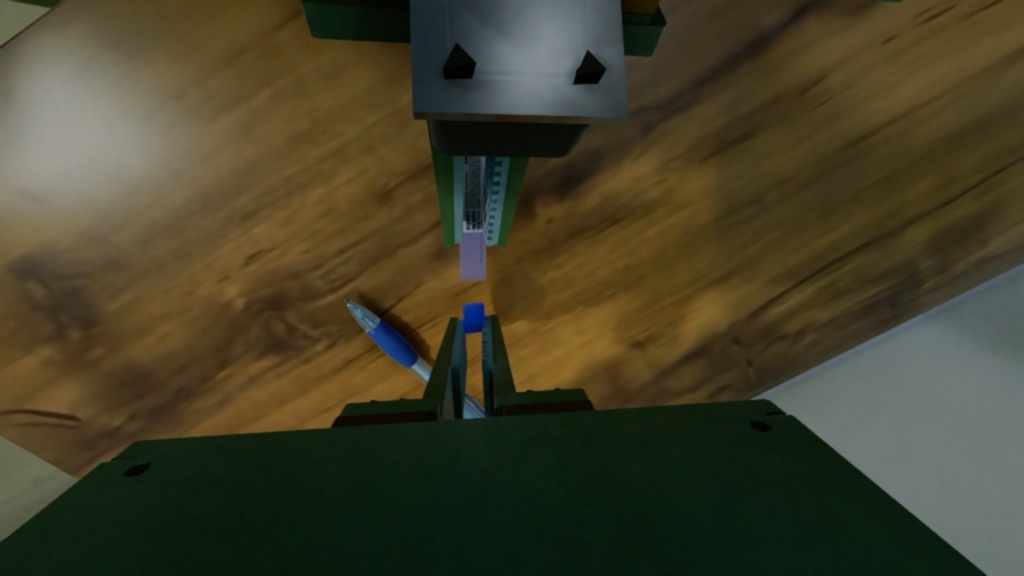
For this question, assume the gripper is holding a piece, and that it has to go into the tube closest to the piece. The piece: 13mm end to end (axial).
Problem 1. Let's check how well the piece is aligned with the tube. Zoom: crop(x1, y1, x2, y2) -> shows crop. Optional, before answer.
crop(420, 260, 520, 360)
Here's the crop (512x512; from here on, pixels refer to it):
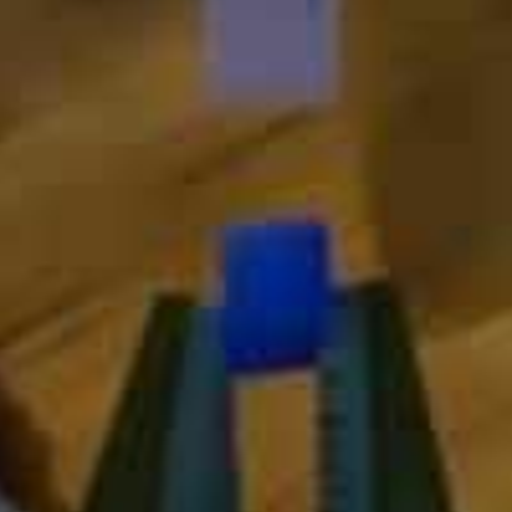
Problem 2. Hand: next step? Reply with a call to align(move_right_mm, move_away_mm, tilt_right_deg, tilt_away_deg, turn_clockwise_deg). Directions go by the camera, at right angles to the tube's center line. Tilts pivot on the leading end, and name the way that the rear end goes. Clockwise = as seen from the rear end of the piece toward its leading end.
align(-0.1, 0.1, -3, 9, -5)
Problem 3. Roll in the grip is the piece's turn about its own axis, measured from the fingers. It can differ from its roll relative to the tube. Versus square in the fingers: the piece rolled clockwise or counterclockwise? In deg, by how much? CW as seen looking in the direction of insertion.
10 degrees clockwise
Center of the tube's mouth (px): [270, 96]
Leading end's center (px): [272, 227]
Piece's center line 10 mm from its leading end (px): [278, 334]
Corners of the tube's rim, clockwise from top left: [212, 88], [324, 85], [328, 103], [214, 107]
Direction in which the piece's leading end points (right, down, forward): [-0.02, -0.95, -0.31]
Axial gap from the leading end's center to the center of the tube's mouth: 12 mm
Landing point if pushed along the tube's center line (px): [271, 96]
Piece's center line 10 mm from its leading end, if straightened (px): [273, 327]
